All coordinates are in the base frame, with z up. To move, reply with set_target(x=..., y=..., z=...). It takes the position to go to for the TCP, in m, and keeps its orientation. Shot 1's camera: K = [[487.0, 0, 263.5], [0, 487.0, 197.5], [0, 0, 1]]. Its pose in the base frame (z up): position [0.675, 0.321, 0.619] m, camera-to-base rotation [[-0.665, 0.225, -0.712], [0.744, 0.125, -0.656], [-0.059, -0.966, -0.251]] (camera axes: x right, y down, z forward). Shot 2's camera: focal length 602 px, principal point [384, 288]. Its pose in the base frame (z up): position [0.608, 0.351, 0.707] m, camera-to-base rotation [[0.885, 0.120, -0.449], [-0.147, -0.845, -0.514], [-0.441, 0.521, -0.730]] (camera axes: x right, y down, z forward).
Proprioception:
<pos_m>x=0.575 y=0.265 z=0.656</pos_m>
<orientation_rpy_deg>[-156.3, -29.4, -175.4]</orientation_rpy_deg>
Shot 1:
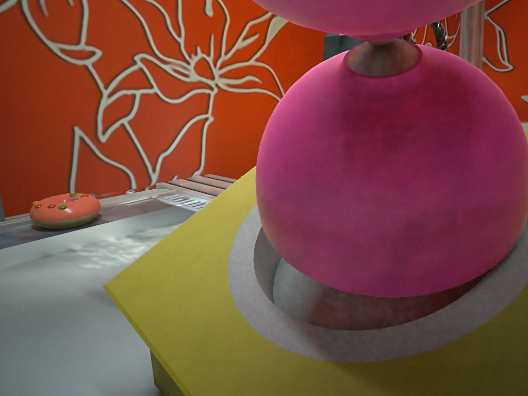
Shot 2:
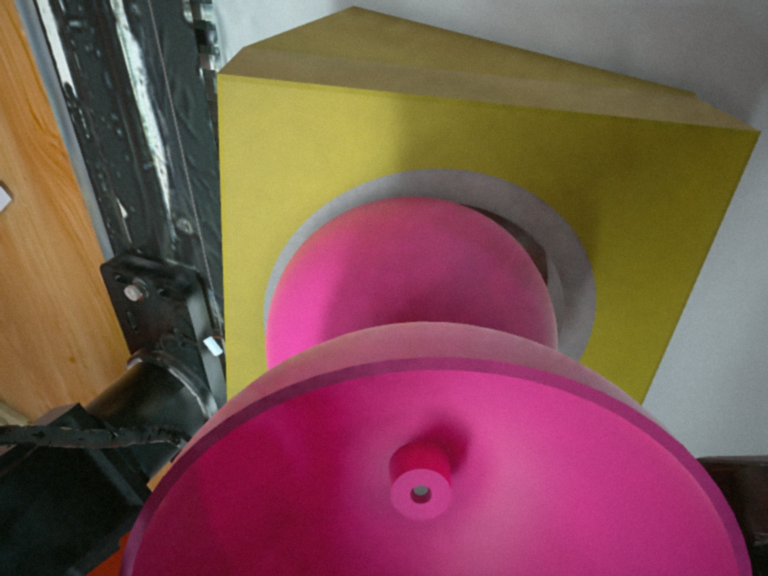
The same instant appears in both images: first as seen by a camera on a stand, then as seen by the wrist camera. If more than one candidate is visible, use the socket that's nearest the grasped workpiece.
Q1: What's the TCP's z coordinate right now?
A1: 0.656
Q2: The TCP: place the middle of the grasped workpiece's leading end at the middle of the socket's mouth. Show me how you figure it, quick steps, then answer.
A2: Now at x=0.575 y=0.265 z=0.656
Move by x=0.000 y=-0.005 z=-0.013
x: 0.575 + 0.000 = 0.575
y: 0.265 - 0.005 = 0.260
z: 0.656 - 0.013 = 0.643
So: set_target(x=0.575, y=0.260, z=0.643)
